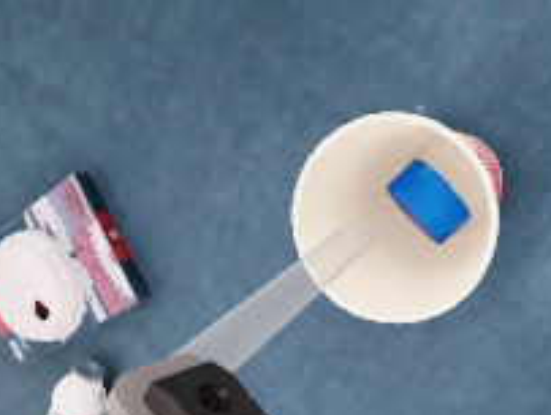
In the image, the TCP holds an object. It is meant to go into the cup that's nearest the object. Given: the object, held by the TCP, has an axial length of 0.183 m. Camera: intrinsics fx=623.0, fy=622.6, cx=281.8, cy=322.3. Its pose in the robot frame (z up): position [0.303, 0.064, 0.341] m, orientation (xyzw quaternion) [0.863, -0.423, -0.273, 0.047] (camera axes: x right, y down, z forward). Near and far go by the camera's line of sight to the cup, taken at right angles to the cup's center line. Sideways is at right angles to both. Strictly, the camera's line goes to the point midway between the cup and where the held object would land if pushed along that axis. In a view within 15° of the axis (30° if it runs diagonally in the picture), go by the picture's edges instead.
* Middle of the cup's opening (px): (387, 223)
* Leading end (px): (358, 236)
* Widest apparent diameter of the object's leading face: 33 px
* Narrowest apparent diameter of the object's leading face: 30 px
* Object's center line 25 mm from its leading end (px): (329, 259)
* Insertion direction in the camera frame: [0.43, -0.31, 0.85]
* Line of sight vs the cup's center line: 19.3°
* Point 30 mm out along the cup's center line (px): (361, 239)
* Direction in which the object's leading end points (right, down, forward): [0.45, -0.40, 0.80]

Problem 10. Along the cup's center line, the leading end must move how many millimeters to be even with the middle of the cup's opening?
Unclear from this far: about 16 to 41 mm. A closer look would help.
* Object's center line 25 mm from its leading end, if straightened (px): (330, 252)
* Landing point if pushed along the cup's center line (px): (383, 221)

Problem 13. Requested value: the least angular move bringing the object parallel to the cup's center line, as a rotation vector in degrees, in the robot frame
[-2, 5, 0]

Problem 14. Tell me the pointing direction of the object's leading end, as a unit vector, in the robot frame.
[0.09, 0.04, -0.99]

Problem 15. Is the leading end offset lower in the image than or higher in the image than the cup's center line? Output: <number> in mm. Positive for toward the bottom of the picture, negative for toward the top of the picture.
-1.6

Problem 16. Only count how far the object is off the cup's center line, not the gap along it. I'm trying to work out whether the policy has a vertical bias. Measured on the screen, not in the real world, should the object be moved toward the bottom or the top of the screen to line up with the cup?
Bottom

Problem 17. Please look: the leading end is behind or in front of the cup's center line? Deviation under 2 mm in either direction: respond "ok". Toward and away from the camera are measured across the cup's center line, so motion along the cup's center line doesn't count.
ok

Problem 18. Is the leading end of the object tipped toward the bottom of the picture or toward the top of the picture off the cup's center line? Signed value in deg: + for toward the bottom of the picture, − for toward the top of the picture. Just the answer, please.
-4.0

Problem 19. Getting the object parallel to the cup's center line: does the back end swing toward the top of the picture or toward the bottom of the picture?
Up

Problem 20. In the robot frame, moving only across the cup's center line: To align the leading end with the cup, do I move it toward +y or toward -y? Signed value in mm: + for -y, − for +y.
1.6

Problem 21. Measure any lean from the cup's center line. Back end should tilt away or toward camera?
toward

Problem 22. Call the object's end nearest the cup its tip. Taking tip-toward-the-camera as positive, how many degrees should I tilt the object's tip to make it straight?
-4.1 degrees
